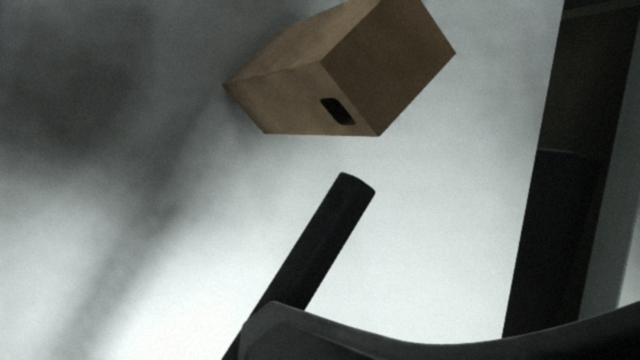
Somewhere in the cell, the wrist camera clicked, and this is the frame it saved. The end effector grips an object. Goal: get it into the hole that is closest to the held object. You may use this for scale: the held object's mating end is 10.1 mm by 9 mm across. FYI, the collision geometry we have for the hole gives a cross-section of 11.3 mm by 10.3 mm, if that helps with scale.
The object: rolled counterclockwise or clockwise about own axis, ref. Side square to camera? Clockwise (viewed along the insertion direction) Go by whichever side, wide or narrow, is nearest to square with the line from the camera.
clockwise
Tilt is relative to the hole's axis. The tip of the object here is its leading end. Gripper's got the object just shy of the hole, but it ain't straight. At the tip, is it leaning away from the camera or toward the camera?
Toward
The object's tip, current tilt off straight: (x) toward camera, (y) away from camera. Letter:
x
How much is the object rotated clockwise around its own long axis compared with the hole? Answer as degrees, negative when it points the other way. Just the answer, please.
5
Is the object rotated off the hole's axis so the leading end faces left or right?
left
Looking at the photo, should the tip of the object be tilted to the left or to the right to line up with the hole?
To the right.
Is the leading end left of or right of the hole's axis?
right
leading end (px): (359, 180)
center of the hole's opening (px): (337, 111)
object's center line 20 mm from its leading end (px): (321, 242)
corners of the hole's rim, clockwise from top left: (318, 99), (336, 97), (358, 125), (339, 125)
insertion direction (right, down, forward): [0.66, -0.71, 0.26]
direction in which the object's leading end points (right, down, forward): [0.53, -0.84, 0.09]
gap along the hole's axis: 10.9 mm
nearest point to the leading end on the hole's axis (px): (312, 138)
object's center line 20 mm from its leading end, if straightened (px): (311, 233)
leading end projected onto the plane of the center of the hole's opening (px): (383, 153)
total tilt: 14°
